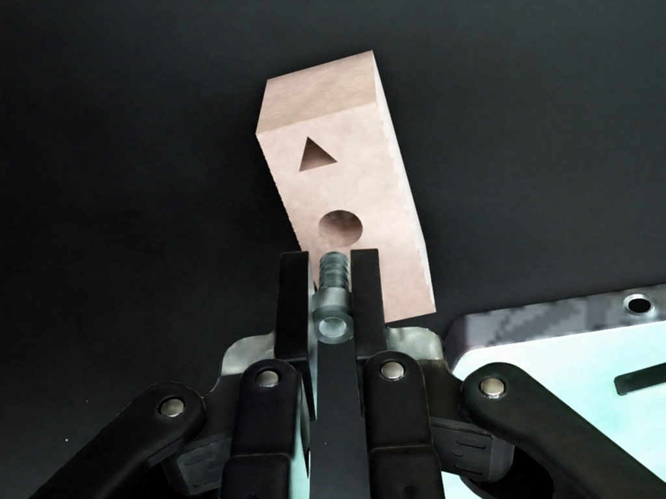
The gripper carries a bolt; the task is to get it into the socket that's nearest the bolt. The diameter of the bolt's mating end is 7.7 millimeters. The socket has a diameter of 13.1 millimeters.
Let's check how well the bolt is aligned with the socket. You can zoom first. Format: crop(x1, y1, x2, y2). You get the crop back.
crop(250, 150, 450, 350)
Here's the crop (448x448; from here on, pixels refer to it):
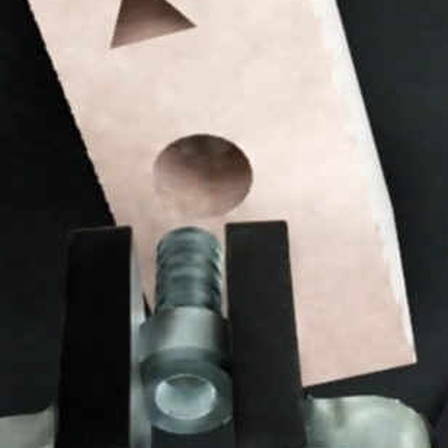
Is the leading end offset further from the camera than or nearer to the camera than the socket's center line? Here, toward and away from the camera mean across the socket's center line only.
Nearer
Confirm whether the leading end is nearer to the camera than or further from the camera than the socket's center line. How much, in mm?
2.6 mm nearer
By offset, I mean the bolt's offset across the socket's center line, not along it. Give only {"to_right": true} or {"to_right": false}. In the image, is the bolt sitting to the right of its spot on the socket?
{"to_right": false}
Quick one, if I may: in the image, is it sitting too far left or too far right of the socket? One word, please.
left
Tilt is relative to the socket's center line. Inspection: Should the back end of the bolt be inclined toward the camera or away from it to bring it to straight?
The back end should be inclined 2° toward the camera.
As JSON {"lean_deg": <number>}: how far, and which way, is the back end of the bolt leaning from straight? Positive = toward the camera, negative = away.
{"lean_deg": -2}
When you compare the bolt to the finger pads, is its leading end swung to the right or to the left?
Right
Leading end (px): (189, 252)
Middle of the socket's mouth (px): (202, 176)
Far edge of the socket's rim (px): (201, 218)
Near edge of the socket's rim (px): (202, 133)
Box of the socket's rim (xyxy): [151, 134, 252, 218]
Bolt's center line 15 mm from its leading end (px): (187, 335)
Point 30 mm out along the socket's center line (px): (201, 323)
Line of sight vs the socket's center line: 34°
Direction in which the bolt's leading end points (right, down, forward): [0.02, -0.61, 0.80]
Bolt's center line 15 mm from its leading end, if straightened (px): (187, 332)
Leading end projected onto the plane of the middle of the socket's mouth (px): (191, 159)
